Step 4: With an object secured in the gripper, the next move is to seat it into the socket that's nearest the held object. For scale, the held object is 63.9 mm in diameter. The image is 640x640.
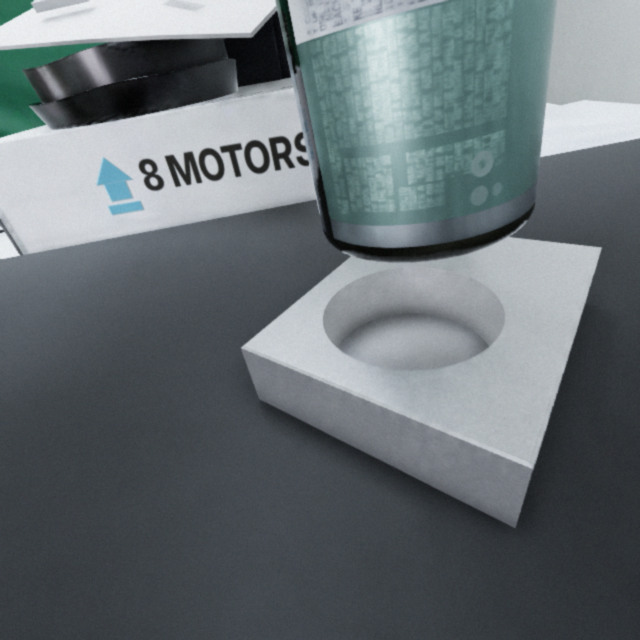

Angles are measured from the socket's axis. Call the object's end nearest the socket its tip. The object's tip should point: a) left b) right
a

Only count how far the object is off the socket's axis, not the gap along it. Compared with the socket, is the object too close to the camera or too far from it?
Too far

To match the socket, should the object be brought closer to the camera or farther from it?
Closer

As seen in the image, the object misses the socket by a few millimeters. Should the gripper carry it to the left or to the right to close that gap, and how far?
To the left, 4.7 mm
